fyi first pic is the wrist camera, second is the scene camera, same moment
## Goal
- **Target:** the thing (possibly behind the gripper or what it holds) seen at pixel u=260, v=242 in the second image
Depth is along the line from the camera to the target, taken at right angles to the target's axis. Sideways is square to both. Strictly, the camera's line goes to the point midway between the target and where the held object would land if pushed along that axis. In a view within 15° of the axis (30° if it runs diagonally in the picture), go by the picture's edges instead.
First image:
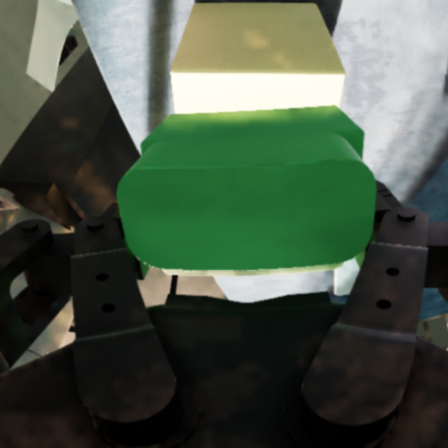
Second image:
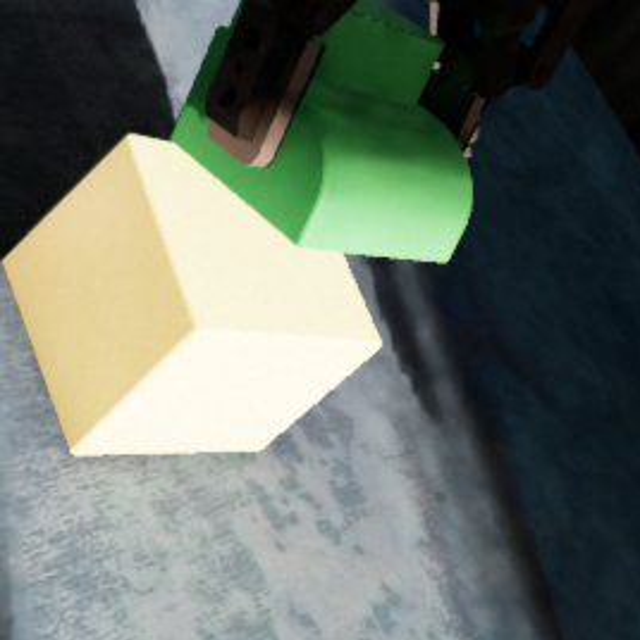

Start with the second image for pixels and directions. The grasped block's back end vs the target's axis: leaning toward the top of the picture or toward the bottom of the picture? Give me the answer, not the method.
up

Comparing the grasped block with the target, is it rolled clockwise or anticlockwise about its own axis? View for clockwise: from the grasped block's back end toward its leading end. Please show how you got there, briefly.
Across its leading end, its midline runs from (248, 154) to (382, 258)
Matched to the target, that would run from (253, 155) to (377, 257)
So it's rolled about 4° anticlockwise
So: anticlockwise

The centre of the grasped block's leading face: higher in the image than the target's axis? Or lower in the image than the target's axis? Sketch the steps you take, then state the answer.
Leading end at (313, 204), target at (260, 242)
Gap along the axis ≈ 24.5 mm
Pushed straight on, it lands at (263, 250)
Its miss has a component of 7.8 px toward the bottom of the picture
Scale that way ≈ 3.38 px/mm
Offset = 7.8 / 3.38 = 2.3 mm
So: lower

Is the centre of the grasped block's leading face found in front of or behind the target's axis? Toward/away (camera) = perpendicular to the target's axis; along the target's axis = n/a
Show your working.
The second image: leading end at (313, 204), target at (260, 242)
The first image: leading end at (252, 185), target at (254, 138)
Let g be the gap along the axis, d the offset away from the second image's camera, and s the offset downward in the second image
s ≈ 2.3 mm
In the second image it looks 18.8 mm out along the axis: 0.81 g + 0.58 d = 18.8
In the first image it looks 18.9 mm out along the axis: 0.68 g - 0.43 d + 0.59 s = 18.9
Solving: g = 24.6 mm, d = -1.9 mm
So: in front

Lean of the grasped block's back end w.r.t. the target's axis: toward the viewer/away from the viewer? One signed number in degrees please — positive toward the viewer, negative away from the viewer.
-16

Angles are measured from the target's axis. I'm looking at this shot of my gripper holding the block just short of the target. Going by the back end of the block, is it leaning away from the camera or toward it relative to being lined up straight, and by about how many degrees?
Away from the camera, 16°
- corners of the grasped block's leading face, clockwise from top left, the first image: (160, 113), (337, 104), (333, 242), (179, 248)
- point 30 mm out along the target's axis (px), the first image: (253, 190)
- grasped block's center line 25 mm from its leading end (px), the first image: (252, 215)
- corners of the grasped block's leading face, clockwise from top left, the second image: (157, 137), (324, 168), (453, 265), (298, 250)
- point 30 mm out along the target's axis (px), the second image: (321, 185)
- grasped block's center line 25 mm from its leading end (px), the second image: (348, 129)
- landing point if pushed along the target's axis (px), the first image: (253, 143)

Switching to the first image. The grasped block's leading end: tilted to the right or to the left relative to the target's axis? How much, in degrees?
0°
